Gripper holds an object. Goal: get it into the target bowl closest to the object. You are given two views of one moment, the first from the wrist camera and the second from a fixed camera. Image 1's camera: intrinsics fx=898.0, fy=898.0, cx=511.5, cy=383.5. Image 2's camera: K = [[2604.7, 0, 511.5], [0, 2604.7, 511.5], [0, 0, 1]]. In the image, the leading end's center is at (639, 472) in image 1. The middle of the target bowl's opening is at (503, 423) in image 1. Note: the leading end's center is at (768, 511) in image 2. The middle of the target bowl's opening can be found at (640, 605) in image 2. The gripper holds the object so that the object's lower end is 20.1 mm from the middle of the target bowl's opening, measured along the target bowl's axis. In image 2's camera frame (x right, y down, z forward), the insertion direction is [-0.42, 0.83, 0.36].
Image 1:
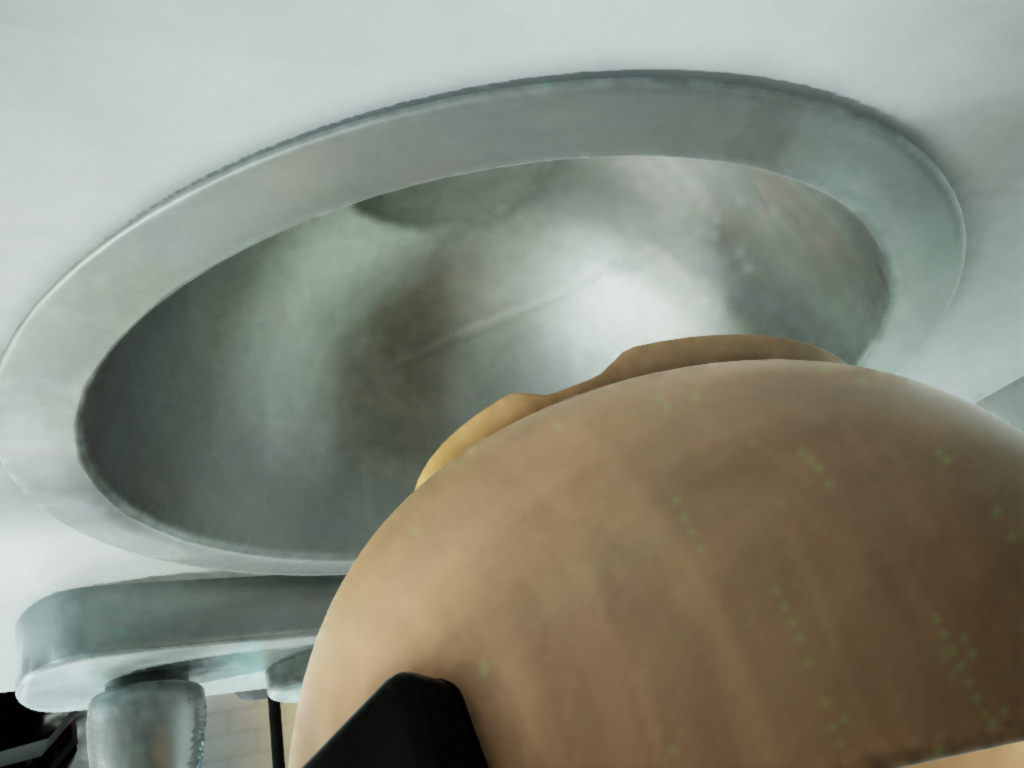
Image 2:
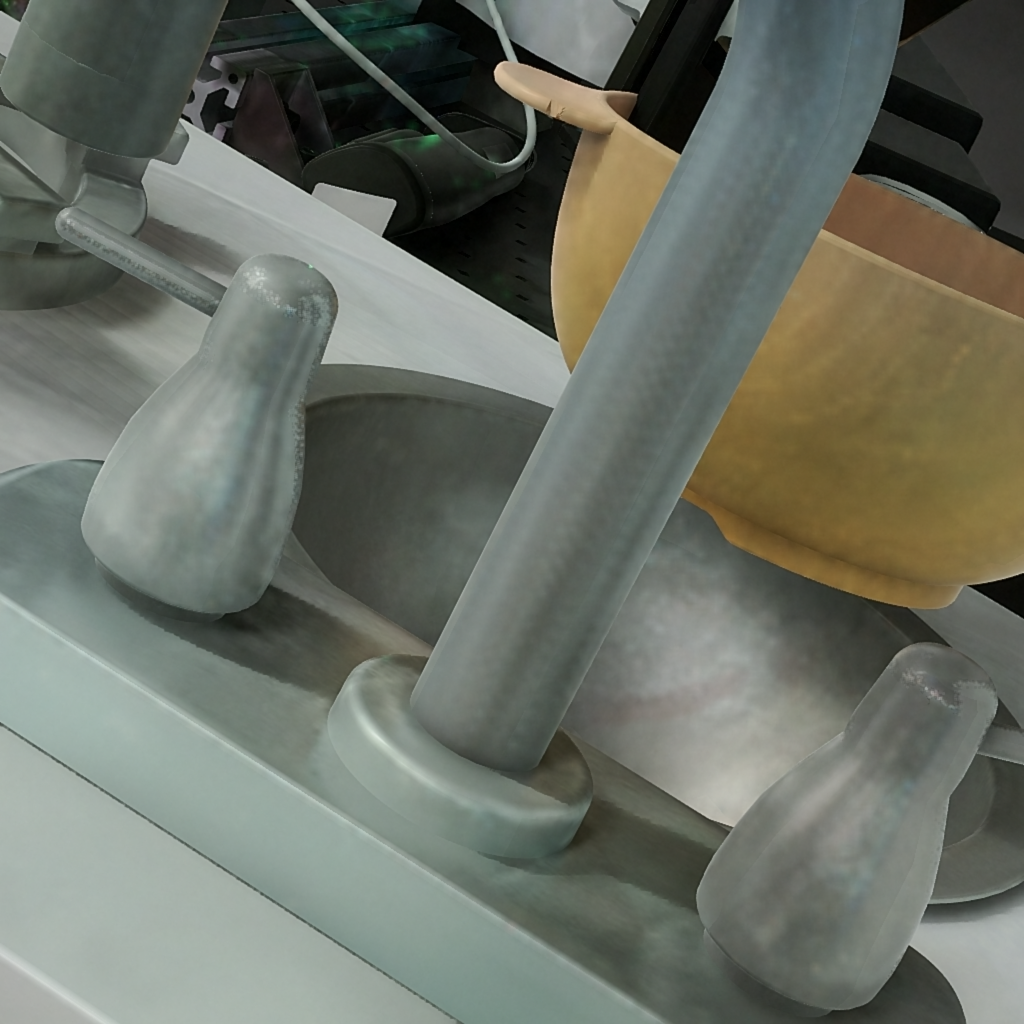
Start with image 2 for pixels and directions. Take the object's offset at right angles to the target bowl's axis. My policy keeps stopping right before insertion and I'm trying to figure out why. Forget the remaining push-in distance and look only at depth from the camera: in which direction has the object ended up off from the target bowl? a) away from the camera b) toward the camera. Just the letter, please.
a

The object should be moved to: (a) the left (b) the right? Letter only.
a

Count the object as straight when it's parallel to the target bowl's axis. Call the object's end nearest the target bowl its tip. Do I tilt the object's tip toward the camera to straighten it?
No.

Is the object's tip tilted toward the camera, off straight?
Yes.

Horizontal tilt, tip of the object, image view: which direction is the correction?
Left
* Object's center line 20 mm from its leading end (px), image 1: (674, 587)
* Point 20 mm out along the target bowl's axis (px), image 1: (526, 524)
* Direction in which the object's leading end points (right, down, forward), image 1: [-0.19, -0.81, 0.55]
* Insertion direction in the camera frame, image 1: [-0.20, -0.87, 0.45]
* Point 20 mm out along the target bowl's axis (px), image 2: (690, 512)
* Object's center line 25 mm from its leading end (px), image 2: (826, 389)
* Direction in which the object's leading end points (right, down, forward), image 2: [-0.40, 0.88, 0.26]
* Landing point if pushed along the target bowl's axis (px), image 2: (718, 600)
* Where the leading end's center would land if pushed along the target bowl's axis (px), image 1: (608, 367)
